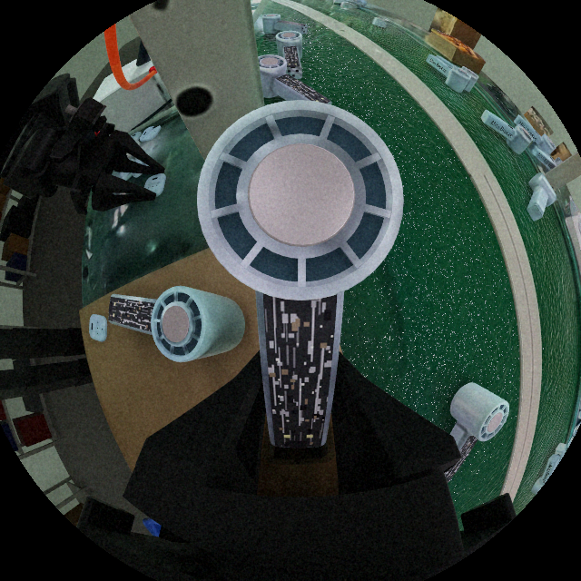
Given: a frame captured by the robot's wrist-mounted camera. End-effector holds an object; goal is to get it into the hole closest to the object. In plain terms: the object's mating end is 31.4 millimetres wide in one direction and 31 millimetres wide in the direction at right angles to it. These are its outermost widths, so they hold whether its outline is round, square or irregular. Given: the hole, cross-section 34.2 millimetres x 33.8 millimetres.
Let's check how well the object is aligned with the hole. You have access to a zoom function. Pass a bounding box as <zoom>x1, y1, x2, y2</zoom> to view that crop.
<zoom>170, 220, 430, 480</zoom>
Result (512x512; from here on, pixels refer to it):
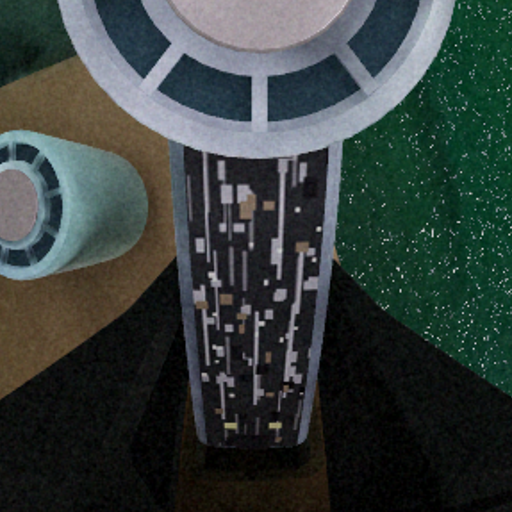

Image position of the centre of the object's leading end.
[252, 407]

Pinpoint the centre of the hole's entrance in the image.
[252, 428]

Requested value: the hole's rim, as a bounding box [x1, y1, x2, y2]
[193, 390, 313, 470]

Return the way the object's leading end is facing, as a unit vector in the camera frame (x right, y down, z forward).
[0.01, 0.96, 0.29]

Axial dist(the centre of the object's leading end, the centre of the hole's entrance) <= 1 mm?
No

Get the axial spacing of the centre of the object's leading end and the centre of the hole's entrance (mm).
10.7

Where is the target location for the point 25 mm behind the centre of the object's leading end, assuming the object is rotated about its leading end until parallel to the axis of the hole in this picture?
[252, 347]

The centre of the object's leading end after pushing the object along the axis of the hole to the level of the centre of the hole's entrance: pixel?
[251, 428]

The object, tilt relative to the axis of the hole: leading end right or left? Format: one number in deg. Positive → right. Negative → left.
0

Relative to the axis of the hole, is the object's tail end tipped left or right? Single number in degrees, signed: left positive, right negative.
0

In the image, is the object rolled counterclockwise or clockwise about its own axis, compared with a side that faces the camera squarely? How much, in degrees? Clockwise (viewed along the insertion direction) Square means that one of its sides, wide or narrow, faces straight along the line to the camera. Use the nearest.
1° counterclockwise

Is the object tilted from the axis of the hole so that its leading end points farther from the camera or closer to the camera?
Farther

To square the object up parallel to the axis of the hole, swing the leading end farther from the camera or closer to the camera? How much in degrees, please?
4° closer

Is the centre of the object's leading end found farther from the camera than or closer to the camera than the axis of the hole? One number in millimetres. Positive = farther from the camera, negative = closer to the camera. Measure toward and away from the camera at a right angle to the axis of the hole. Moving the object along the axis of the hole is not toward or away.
0.0

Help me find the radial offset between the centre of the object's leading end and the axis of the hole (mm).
0.2
